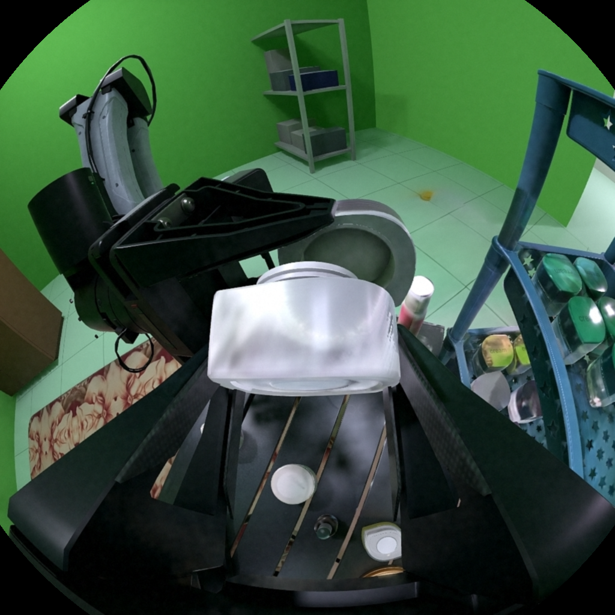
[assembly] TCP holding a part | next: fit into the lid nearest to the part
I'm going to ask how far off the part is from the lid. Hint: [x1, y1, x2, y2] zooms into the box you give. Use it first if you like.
[160, 180, 420, 440]
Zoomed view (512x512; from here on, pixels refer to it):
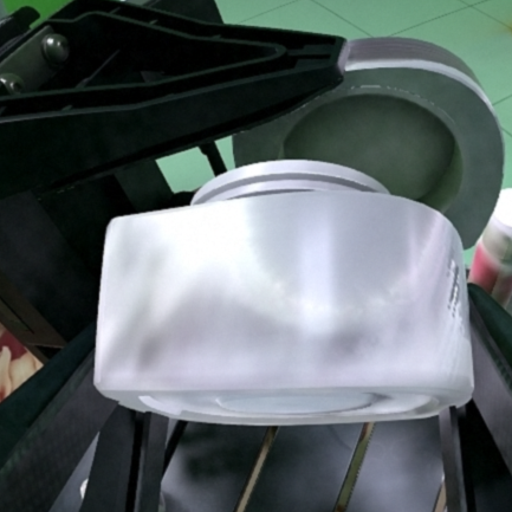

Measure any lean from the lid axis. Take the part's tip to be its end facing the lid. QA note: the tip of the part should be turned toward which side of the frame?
Right

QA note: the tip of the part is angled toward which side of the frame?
Left

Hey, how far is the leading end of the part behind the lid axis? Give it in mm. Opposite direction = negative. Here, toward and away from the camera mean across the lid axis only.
-3.4

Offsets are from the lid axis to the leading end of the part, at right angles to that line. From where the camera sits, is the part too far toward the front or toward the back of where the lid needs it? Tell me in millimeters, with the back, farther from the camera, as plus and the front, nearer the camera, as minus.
-3.4 mm

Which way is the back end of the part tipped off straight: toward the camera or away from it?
The back end is tipped away from the camera.

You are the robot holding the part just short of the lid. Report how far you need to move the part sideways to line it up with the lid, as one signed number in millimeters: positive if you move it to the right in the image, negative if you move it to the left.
+14.1 mm

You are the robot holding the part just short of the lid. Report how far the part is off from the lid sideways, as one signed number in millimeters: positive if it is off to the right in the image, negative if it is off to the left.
-14.1 mm

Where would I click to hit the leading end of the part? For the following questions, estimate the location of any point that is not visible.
(292, 218)

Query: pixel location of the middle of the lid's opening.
(370, 176)

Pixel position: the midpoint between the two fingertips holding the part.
(294, 322)

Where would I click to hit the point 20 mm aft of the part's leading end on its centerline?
(293, 330)

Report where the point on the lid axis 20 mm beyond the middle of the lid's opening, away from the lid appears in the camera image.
(372, 247)

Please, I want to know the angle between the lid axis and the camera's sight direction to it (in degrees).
38

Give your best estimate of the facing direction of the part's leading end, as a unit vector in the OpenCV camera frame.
[0.00, -0.91, 0.41]

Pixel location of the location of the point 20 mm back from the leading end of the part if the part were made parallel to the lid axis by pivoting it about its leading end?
(279, 310)

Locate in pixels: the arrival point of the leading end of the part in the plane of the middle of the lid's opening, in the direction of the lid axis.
(301, 159)
